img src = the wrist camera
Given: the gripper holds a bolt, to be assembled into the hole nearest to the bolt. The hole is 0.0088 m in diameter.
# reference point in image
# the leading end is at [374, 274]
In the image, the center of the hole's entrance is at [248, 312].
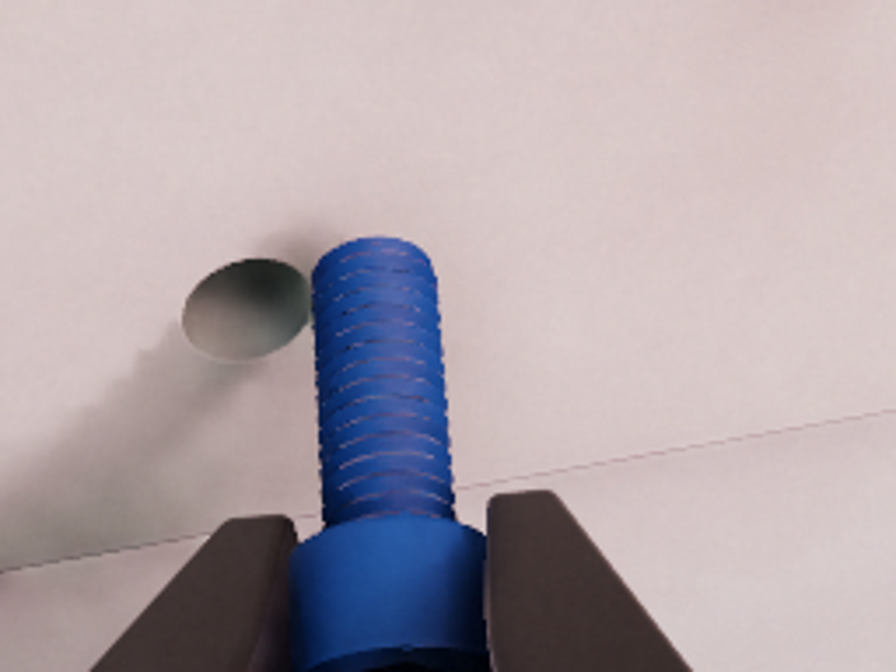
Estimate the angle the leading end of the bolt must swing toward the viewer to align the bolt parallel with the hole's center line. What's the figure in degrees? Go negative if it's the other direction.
-11.0
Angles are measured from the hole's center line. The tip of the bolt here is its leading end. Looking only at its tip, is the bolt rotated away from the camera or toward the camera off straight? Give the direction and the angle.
Toward the camera, 11.0°
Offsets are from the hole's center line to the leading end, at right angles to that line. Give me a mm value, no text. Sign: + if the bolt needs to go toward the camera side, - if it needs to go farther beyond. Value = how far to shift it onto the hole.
-4.5
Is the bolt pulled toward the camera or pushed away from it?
pulled
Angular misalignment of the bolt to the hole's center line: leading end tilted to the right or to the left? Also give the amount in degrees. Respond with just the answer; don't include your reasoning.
Right, 16.0°
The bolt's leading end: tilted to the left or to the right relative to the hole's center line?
Right
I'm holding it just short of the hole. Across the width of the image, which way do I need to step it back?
To the left.
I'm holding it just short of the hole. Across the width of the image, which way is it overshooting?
To the right.
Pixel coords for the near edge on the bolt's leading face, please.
[358, 237]
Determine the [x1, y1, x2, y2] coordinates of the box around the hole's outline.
[184, 260, 311, 361]
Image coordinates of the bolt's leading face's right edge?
[436, 265]
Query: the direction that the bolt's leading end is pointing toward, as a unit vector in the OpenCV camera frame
[-0.06, -0.90, 0.43]
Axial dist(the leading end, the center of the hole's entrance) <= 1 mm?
No
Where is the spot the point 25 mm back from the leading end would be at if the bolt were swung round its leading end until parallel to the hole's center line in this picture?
[501, 563]
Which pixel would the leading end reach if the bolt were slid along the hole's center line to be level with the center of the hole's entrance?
[349, 219]
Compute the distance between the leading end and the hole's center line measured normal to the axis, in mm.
9.8 mm
